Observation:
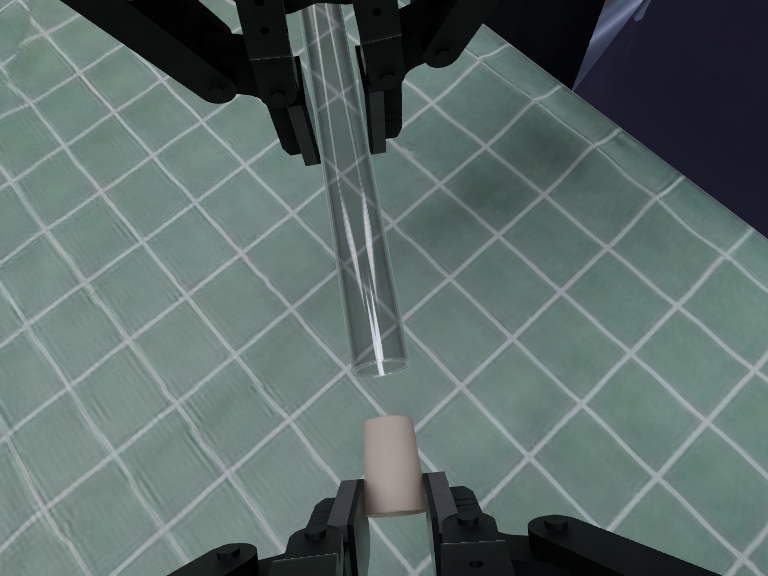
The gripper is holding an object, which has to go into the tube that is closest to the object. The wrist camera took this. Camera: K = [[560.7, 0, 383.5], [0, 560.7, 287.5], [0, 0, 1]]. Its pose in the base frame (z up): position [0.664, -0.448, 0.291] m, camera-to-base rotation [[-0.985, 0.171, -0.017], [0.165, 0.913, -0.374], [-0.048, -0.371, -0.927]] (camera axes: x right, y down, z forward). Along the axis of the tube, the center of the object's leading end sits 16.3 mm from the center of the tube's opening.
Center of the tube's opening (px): [381, 370]
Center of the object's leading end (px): [388, 420]
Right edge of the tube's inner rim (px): [407, 366]
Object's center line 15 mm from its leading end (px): [392, 469]
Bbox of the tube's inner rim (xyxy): [355, 362, 407, 378]
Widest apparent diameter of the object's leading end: 49 px
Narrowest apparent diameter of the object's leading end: 11 px
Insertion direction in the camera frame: [-0.16, -0.91, 0.39]
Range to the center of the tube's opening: 18.6 cm
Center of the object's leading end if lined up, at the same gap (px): [390, 420]
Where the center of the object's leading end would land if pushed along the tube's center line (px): [379, 370]

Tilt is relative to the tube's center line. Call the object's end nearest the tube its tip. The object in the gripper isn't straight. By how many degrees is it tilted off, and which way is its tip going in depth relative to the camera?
3°, tip away from the camera

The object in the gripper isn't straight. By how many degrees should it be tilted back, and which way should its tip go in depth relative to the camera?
3°, tip toward the camera

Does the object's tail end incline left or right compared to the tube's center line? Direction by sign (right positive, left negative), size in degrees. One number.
-5

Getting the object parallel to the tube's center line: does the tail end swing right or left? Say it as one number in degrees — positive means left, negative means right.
-5

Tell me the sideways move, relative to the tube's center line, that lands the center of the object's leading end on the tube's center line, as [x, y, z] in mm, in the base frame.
[-0.6, 0.0, 0.0]
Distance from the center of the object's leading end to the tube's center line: 0.6 mm
